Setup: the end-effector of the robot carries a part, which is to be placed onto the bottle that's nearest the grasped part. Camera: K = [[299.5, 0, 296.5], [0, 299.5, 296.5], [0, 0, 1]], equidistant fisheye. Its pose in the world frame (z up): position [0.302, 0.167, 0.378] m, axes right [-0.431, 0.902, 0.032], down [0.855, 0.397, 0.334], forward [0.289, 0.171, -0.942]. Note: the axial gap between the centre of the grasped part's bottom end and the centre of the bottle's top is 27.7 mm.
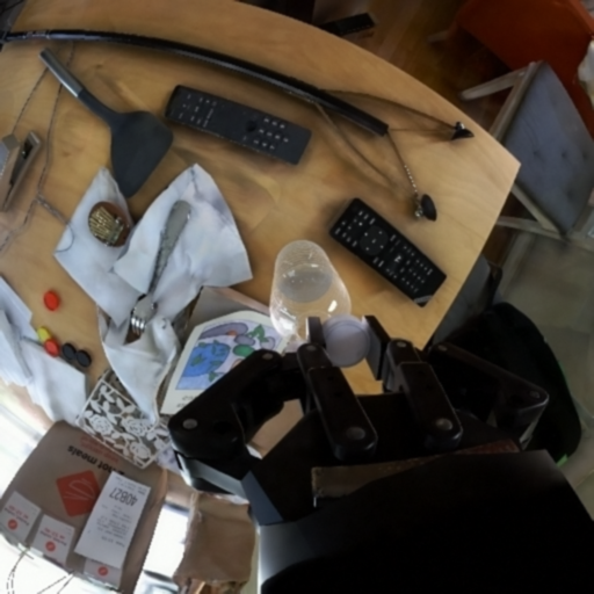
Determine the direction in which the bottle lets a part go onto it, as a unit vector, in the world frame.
[0.00, 0.00, -1.00]

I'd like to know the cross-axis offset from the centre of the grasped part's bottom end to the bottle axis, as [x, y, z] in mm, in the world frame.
[12.8, -8.2, 0.0]

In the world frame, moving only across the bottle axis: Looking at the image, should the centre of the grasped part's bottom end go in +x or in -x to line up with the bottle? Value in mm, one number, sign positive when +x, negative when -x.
13

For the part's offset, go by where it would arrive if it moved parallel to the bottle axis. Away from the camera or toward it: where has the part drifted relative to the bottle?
Toward it

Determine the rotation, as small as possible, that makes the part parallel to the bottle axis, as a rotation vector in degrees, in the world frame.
[-4, 7, 0]

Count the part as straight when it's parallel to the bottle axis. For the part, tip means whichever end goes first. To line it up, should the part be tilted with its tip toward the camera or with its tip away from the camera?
Tilt it 8° with its tip toward the camera.

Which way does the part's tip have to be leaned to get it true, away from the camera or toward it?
Toward

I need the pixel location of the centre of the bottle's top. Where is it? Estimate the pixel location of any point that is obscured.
[314, 330]

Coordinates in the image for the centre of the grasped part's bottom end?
[341, 338]

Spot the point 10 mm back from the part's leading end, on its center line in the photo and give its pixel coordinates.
[345, 344]

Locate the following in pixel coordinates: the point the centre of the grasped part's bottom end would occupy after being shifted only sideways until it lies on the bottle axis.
[318, 351]

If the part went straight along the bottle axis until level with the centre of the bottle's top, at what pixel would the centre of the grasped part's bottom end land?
[334, 318]
